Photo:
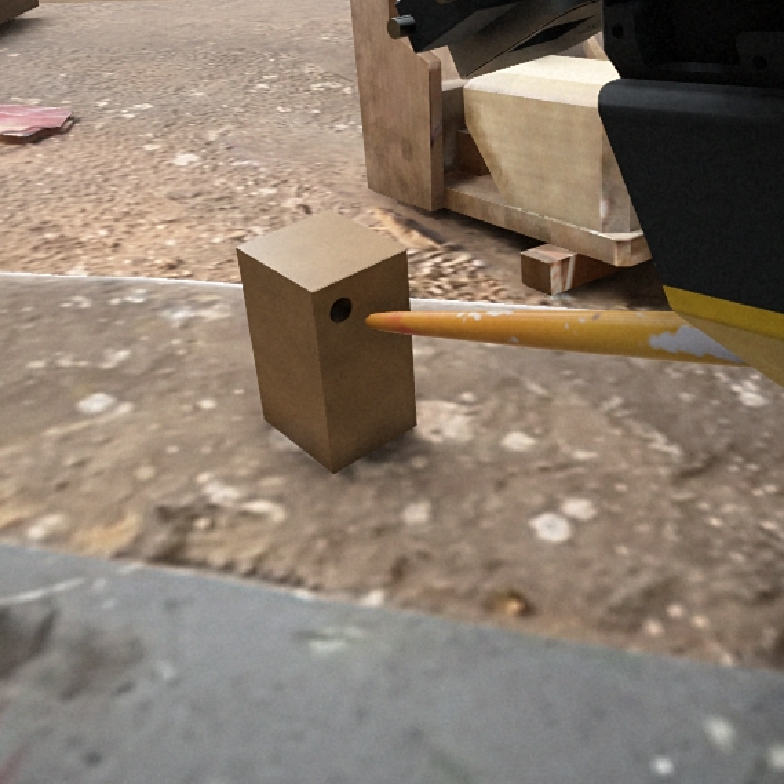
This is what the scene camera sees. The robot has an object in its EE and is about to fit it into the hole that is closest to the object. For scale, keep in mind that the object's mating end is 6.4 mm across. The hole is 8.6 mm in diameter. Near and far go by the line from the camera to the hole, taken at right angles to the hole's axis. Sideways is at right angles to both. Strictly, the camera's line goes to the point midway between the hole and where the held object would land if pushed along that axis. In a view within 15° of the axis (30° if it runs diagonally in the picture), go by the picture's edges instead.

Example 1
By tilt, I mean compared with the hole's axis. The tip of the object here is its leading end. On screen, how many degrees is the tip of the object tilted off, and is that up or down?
16°, down

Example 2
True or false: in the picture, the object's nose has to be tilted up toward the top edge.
True

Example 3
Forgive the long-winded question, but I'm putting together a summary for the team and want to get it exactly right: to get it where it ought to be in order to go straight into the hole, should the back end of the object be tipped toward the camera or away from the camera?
Away

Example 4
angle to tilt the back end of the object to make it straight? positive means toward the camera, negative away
-14°

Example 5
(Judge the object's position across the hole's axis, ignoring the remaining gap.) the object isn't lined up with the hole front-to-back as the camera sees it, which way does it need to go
forward, toward the camera

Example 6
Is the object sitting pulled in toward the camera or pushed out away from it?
Pushed out away from the camera, 6.6 mm.

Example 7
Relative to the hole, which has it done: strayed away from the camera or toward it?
away
